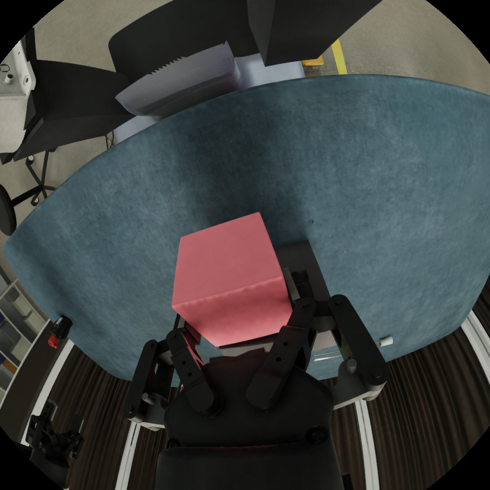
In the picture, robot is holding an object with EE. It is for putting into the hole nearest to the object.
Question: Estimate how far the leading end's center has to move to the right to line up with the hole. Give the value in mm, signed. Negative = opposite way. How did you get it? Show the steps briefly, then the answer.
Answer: Leading end at [249, 305], hole at [276, 299]
Gap along the axis ≈ 9.4 mm
Pushed straight in, it lands at [251, 311]
Its miss has a component of 27.9 px to the left
Scale that way ≈ 1.05 px/mm
Offset = 27.9 / 1.05 = 26.6 mm
=> 26.6

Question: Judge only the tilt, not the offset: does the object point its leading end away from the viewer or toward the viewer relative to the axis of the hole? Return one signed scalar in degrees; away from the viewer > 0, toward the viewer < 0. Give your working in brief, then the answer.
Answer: If it were straight, the object would be seen about 45° from end-on
It's seen about 34° from end-on
Its tail end leans 45 - 34 = 11° toward the viewer, so its leading end points away from the viewer
=> 11

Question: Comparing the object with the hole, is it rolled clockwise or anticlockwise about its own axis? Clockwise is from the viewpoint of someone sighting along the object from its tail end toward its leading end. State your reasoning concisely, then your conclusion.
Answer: Across its leading end, its midline runs from [213, 314] to [285, 294]
Matched to the hole, that would run from [213, 310] to [286, 298]
So it's rolled about 6° anticlockwise
=> Anticlockwise

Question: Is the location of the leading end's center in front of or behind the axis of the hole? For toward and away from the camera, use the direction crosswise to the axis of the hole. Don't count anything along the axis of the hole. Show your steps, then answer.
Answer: Leading end at [249, 305], hole at [276, 299]
Gap along the axis ≈ 9.4 mm
Pushed straight in, it lands at [251, 311]
Its miss has a component of 2.6 px toward the viewer
Scale that way ≈ 0.75 px/mm
Offset = 2.6 / 0.75 = 3.5 mm
=> In front

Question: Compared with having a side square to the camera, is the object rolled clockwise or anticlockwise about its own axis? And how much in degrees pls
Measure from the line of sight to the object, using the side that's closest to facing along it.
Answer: 16° clockwise
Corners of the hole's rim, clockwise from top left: [243, 282], [306, 268], [320, 319], [239, 334]
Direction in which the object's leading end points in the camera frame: [0.28, 0.71, 0.65]
